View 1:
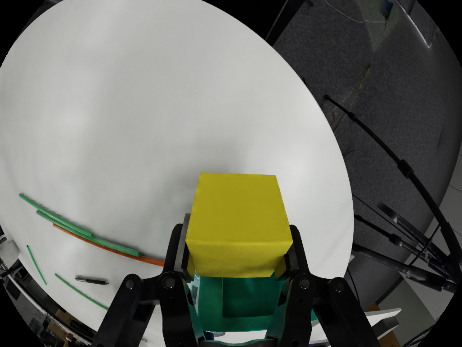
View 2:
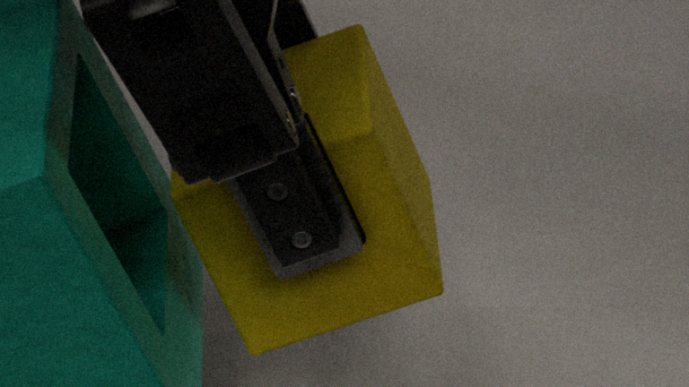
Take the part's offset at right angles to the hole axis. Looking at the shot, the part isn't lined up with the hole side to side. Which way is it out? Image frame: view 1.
Left

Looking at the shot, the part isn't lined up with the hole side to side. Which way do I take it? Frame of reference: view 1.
Right

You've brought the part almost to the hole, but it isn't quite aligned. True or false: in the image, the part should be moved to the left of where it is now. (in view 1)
False

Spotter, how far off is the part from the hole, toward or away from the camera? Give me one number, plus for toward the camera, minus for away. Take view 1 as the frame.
-19.8 mm

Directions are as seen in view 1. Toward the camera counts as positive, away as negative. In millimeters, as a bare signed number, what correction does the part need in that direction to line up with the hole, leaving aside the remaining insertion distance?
19.8

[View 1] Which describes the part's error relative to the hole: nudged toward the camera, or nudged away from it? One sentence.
It's nudged away from the camera.
